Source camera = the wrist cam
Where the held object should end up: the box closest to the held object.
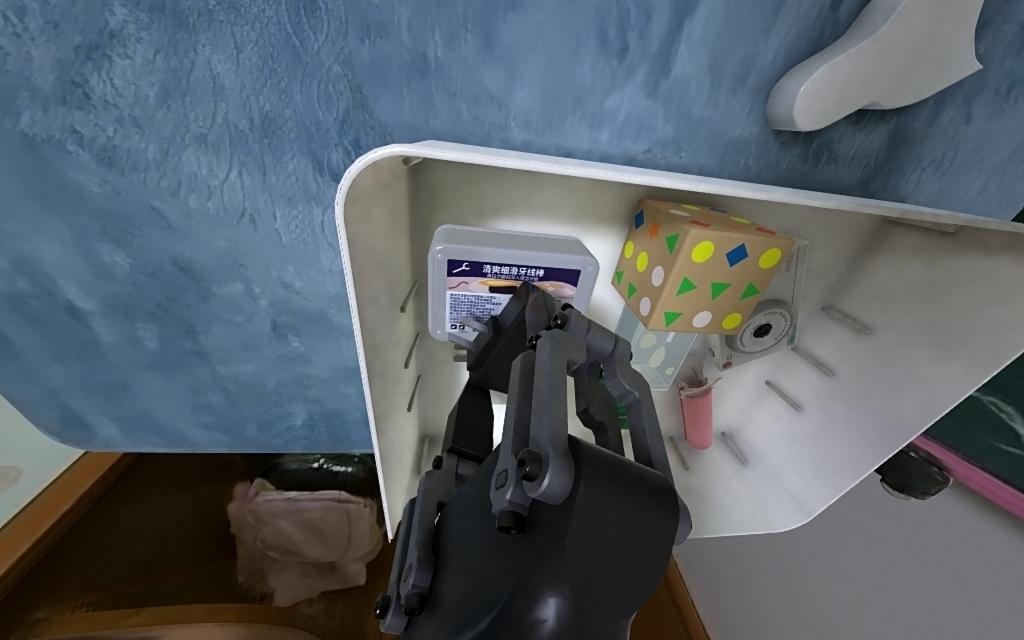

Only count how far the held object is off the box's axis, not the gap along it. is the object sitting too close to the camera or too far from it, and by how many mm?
too far from the camera, 17.9 mm
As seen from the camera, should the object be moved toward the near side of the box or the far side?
near
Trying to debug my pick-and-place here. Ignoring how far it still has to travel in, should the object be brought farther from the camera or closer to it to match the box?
Closer
